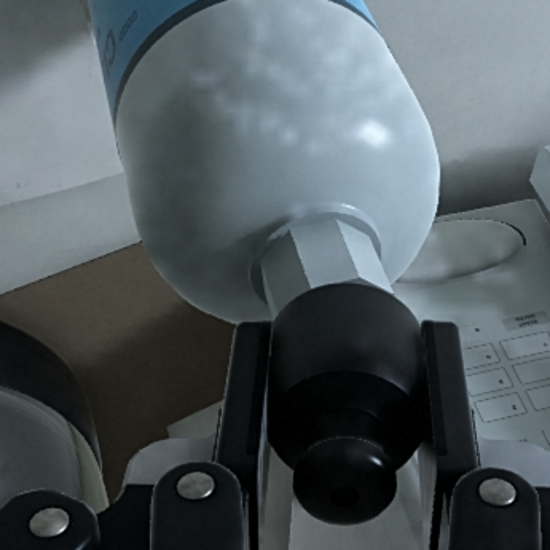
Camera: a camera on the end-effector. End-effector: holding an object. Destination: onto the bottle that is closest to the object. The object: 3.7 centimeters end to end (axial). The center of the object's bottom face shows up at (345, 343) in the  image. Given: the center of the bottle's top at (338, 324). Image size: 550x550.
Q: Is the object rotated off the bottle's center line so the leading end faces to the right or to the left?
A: right
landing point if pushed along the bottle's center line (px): (338, 324)
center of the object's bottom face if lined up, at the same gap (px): (346, 343)
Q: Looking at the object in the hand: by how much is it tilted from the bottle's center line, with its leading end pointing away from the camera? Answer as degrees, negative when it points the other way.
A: 14
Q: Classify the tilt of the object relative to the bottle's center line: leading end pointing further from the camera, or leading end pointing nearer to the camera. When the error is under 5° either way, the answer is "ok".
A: further
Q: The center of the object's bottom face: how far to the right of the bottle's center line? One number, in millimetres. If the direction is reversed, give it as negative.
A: 0
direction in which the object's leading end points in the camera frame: [-0.01, -0.54, 0.84]
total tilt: 19°
